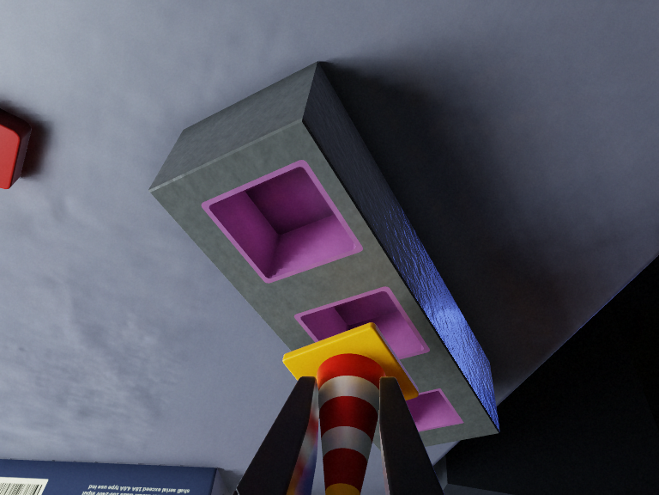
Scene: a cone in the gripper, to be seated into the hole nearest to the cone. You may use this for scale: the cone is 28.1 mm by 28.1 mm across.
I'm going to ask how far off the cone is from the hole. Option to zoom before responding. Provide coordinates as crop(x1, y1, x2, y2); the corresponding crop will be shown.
crop(180, 105, 570, 495)
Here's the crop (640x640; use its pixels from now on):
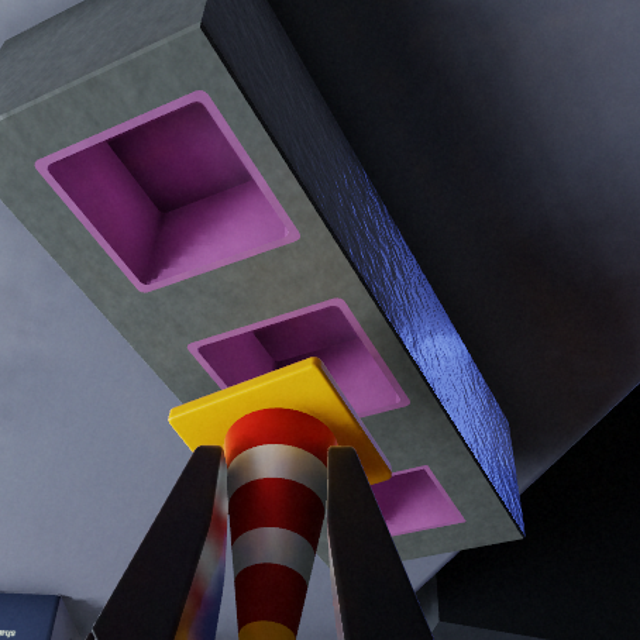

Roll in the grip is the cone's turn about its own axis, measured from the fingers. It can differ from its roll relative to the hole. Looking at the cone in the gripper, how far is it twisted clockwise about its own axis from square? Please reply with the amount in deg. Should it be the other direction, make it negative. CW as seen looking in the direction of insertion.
-25

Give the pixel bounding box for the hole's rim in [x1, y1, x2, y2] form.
[195, 304, 402, 436]

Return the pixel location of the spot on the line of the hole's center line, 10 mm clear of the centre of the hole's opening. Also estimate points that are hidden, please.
(297, 417)

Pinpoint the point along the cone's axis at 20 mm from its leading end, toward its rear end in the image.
(274, 536)

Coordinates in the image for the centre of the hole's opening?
(300, 375)

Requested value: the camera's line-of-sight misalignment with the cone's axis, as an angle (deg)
46

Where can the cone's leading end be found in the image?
(281, 438)

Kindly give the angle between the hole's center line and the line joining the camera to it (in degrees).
50

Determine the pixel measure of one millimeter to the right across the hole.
5.3

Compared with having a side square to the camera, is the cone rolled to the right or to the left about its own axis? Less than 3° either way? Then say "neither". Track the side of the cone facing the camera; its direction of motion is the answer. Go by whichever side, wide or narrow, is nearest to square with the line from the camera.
left

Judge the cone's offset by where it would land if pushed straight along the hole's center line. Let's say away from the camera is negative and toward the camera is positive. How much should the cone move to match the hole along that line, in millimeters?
-7.5 mm

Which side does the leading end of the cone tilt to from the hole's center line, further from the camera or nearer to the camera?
further

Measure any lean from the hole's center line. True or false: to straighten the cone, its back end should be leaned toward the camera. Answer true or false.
false

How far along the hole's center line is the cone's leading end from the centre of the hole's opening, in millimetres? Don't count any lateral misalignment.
20.2 mm

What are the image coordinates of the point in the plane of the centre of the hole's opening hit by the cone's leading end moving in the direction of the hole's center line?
(288, 347)

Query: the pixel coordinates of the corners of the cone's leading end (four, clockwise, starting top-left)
(167, 408), (317, 353), (393, 467), (250, 512)
